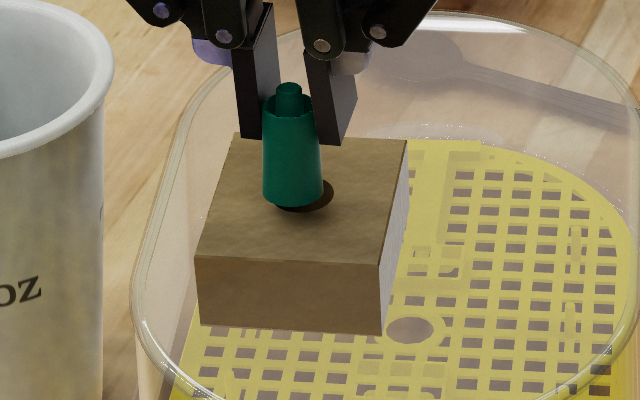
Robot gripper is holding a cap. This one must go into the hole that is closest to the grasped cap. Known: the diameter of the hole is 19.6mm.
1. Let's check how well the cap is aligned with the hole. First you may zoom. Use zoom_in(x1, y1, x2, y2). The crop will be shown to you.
zoom_in(170, 10, 430, 270)
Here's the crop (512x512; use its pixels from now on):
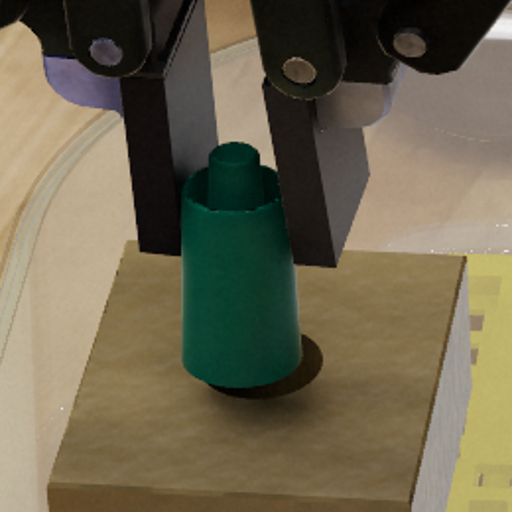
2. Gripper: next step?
Swing the cap's upper end 4 degrees closer to the camera, pivoting on its bottom. Move the cap 2.8 mm right and 7.9 mm farther from the camera. Then slide it straight in.
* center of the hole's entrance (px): (260,362)
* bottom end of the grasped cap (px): (241,356)
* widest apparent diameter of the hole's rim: 125 px
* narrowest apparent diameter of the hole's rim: 72 px
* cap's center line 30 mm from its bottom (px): (235,187)
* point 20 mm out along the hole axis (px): (253,257)
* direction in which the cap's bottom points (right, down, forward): [0.03, 0.85, 0.52]
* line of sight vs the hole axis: 54 degrees
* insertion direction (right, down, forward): [0.05, 0.81, 0.58]
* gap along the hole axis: 6.9 mm
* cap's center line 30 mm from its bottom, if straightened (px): (230,195)
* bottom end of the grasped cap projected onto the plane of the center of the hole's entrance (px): (244,392)
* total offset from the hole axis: 8.4 mm
